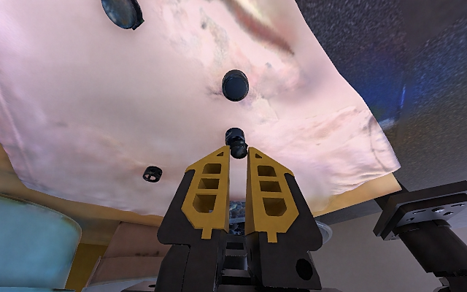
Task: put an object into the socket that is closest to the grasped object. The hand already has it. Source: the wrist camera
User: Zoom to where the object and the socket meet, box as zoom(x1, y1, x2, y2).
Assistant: zoom(190, 80, 290, 180)
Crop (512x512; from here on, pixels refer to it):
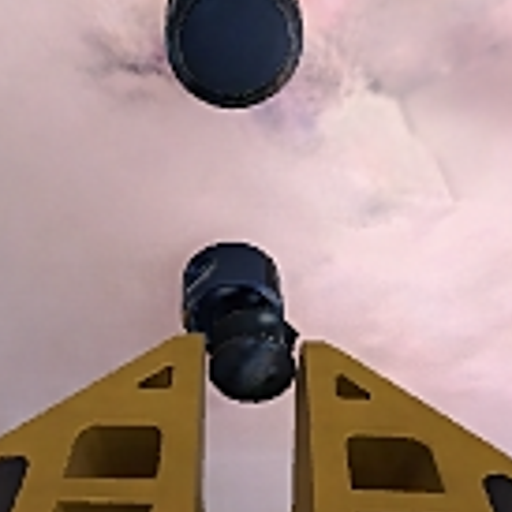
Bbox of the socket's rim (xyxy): [190, 287, 275, 349]
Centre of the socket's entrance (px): (232, 320)
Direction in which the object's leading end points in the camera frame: [0.03, -0.66, 0.75]
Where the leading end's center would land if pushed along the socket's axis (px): (251, 326)
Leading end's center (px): (252, 340)
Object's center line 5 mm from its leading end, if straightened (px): (254, 363)
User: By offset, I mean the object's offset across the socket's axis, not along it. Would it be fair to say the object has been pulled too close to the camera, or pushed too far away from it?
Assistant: pushed
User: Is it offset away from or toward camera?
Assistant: Away
